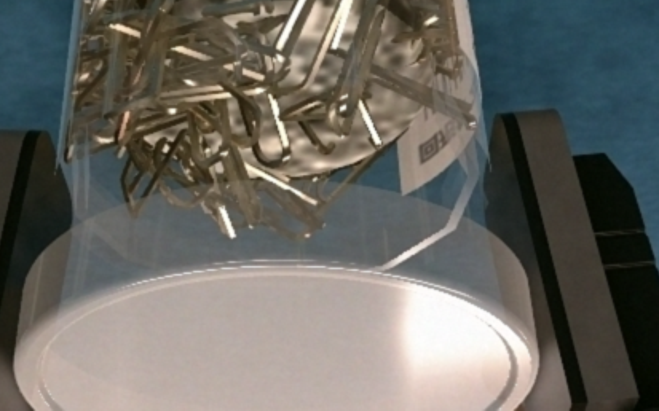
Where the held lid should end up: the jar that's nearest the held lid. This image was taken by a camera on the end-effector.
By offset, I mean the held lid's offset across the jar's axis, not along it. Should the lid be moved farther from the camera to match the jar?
Yes
